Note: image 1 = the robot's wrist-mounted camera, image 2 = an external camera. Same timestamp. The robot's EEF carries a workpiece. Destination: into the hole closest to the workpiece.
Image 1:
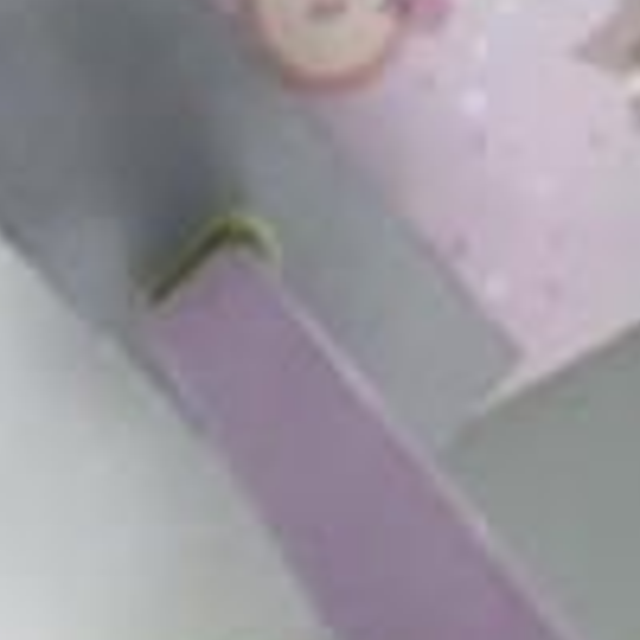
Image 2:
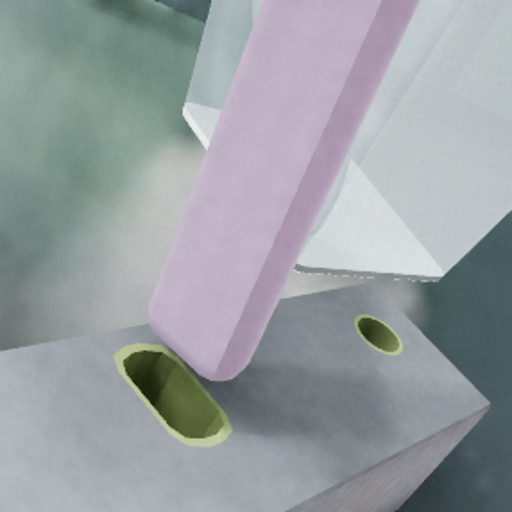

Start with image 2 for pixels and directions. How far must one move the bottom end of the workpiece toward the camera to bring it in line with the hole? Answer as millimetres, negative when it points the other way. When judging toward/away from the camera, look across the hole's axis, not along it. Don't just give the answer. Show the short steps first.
Image 2: leading end at (191, 354), hole at (173, 393)
Image 1: leading end at (202, 293), hole at (210, 283)
Let g be the gap along the axis, d the offset away from image 2's camera, and s the offset to the right in image 2
s ≈ -0.5 mm
In image 2 it looks 5.5 mm out along the axis: 0.77 g + 0.64 d = 5.5
In image 1 it looks -0.1 mm out along the axis: 0.42 g - 0.84 d - 0.33 s = -0.1
Solving: g = 4.9 mm, d = 2.7 mm
Answer: 2.7

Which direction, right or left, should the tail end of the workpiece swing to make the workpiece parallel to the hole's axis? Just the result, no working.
Right

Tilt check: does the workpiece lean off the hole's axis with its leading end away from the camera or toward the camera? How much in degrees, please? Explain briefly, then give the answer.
If it were straight, the workpiece would be seen about 54° from end-on
It's seen about 59° from end-on
Its tail end leans 59 - 54 = 5° away from the camera, so its leading end points toward the camera
Answer: Toward, 5°
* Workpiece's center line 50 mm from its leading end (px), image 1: (330, 475)
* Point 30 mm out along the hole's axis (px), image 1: (312, 354)
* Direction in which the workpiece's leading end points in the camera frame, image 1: [-0.31, -0.11, 0.94]
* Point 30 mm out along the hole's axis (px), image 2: (277, 208)
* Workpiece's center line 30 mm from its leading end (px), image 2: (279, 139)
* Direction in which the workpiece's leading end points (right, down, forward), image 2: [-0.43, 0.74, 0.51]
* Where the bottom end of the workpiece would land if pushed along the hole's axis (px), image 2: (176, 380)
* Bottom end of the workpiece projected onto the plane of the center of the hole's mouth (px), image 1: (188, 283)

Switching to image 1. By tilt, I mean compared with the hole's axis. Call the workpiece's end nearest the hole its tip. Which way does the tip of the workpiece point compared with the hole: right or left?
Right

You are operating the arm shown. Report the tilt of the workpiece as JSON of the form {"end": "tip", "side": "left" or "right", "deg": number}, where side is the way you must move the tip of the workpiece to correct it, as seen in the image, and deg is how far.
{"end": "tip", "side": "left", "deg": 7}

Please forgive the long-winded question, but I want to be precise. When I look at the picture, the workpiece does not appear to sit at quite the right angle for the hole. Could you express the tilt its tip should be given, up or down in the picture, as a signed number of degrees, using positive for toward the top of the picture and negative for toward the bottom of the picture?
-4°

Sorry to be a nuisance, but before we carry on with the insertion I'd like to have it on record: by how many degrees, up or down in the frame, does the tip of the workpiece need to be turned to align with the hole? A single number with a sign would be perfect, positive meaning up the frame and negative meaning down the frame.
-4°
